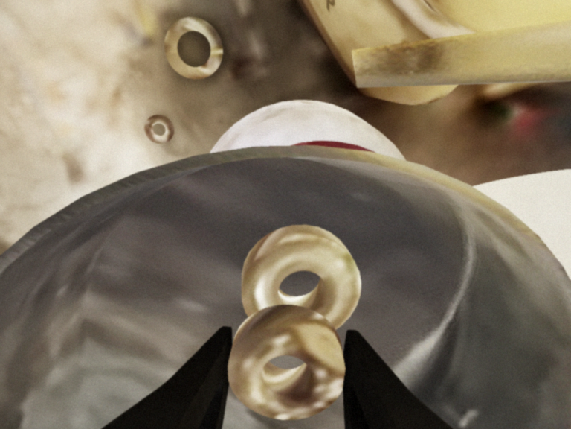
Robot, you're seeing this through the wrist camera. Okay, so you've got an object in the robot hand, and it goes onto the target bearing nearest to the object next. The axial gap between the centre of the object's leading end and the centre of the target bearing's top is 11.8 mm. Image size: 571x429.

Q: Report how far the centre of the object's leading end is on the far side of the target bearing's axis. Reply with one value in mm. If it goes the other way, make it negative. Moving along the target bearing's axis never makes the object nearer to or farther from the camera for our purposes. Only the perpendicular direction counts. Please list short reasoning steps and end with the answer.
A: Leading end at (287,351), target bearing at (302,292)
Gap along the axis ≈ 11.8 mm
Pushed straight on, it lands at (283,327)
Its miss has a component of 30.5 px away from the camera
Scale that way ≈ 2.52 px/mm
Offset = 30.5 / 2.52 = 12.1 mm
Final answer: +12.1
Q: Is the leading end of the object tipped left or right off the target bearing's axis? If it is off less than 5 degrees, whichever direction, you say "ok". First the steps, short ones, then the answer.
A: Leading end at (287,351)
10 mm back along its center line: (286,375)
If it were straight, that would be at (291,375)
The difference has a component of 4.7 px left
At about 3.5 px/mm, that's 4.7 / 3.5 = 1.3 mm
Its rear end leans asin(1.3 / 10) = 7° that way, so its leading end points right
Final answer: Right
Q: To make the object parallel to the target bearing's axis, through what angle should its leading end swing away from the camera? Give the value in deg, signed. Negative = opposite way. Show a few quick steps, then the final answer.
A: Leading end at (287,351)
10 mm back along its center line: (286,375)
If it were straight, that would be at (291,375)
The difference has a component of 0.8 px towards the camera
At about 2.75 px/mm, that's 0.8 / 2.75 = 0.3 mm
Its rear end leans asin(0.3 / 10) = 2° that way, so its leading end points away from the camera
Final answer: -2
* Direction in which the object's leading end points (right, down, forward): [0.04, -0.34, 0.94]
